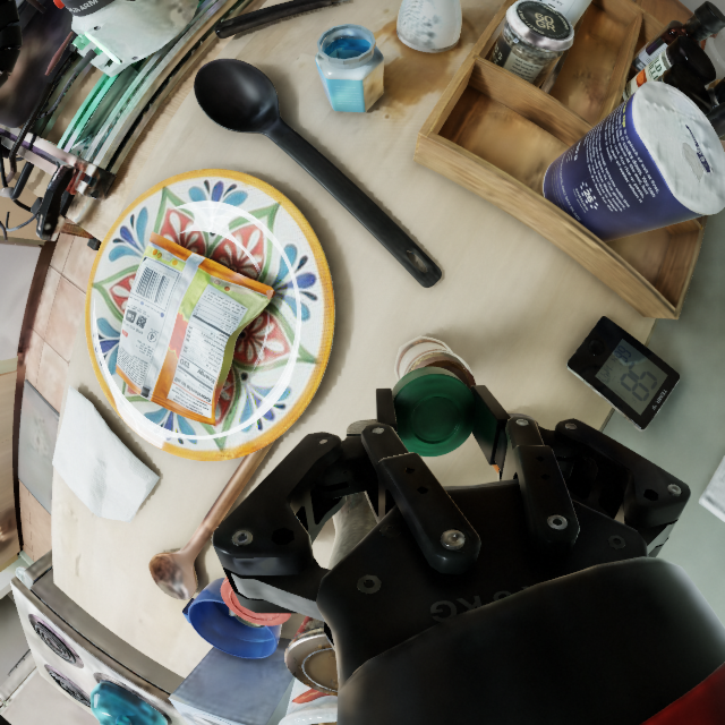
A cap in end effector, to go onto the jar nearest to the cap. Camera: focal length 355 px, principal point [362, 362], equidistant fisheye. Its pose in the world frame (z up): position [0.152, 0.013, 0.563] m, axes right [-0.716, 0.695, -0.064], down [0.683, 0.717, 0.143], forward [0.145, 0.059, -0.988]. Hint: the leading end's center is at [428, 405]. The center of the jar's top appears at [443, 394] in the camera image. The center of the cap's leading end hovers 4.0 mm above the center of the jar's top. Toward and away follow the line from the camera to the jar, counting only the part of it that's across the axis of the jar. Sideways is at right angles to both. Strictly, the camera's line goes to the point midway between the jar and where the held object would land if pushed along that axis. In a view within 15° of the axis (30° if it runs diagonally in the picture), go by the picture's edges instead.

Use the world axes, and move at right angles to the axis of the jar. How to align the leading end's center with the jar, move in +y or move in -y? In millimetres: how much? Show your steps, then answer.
Move right ≈ 9.2 mm, along [-0.97, 0.23, 0.00]
Move away from the camera ≈ 0.2 mm, along [0.23, 0.97, 0.00]
y: 9.2 × 0.23 + 0.2 × 0.97 = 2.3 mm
=> 2.3 mm +y

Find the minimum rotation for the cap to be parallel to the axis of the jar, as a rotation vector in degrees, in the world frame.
[6, -2, 0]

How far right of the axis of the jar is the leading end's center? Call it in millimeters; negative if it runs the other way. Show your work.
Leading end at [428, 405], jar at [443, 394]
Gap along the axis ≈ 4.0 mm
Pushed straight on, it lands at [427, 403]
Its miss has a component of 18.1 px left
Scale that way ≈ 1.97 px/mm
Offset = 18.1 / 1.97 = 9.2 mm
=> -9.2

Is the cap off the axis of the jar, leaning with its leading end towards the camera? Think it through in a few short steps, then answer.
If it were straight, the cap would be seen about 17° from end-on
It's seen about 23° from end-on
Its back end leans 23 - 17 = 6° away from the camera, so its leading end points towards the camera
=> yes

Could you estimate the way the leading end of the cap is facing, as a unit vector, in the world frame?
[-0.03, -0.11, -0.99]

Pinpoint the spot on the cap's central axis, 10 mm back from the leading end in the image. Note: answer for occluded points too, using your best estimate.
[432, 413]

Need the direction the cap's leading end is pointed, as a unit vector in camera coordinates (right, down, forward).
[0.01, -0.24, 0.97]

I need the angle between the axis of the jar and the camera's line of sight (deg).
16

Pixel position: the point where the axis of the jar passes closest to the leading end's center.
[444, 396]

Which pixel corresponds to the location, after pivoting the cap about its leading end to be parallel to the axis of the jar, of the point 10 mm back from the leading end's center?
[431, 411]

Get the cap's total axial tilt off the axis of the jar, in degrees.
6
